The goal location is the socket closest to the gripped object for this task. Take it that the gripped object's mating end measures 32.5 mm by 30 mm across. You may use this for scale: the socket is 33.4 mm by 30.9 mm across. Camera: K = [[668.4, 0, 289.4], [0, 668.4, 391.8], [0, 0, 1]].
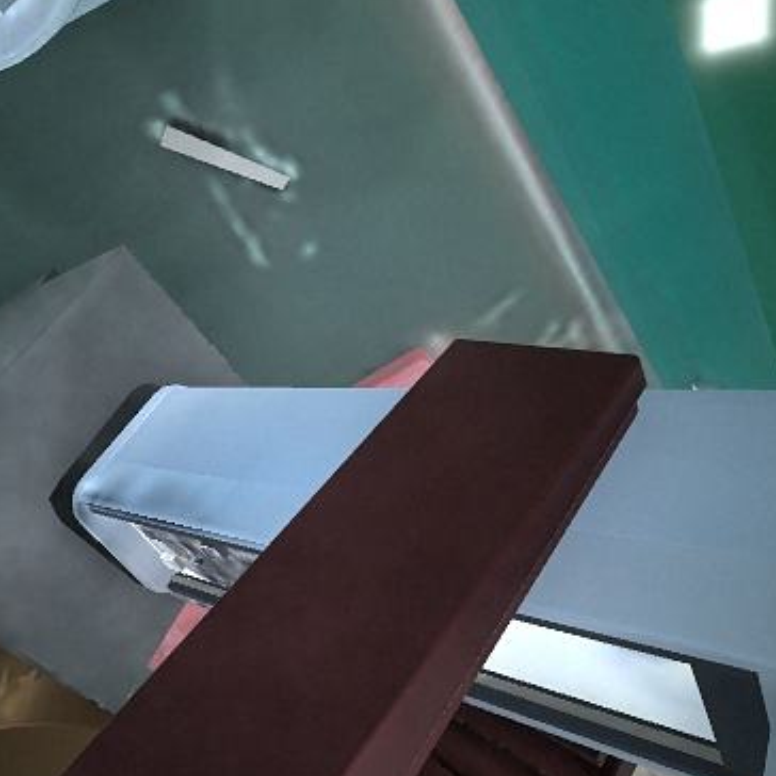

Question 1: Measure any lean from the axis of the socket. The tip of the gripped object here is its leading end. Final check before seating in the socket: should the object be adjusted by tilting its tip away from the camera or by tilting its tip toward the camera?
It should be adjusted by tilting its tip 5° away from the camera.
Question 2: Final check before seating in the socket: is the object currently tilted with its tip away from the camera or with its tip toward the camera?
It is tilted with its tip 5° toward the camera.
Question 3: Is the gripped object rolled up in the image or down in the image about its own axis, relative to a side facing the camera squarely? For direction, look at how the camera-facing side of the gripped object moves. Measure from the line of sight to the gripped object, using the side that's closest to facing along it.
up
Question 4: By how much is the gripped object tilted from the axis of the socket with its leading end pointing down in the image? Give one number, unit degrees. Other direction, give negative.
-4
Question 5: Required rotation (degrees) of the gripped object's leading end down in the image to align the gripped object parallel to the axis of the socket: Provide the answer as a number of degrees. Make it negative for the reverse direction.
4
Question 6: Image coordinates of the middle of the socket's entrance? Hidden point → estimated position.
[151, 483]
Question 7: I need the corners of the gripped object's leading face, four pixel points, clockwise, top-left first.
[170, 373], [247, 473], [158, 601], [57, 503]
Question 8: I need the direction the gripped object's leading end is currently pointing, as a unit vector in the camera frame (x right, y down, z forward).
[-0.72, -0.01, 0.69]
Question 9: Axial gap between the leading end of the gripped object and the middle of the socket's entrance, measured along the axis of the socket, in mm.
5.3 mm
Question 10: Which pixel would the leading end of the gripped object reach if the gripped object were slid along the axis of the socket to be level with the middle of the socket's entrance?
[150, 485]
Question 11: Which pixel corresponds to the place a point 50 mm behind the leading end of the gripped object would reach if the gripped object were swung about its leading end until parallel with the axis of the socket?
[355, 495]
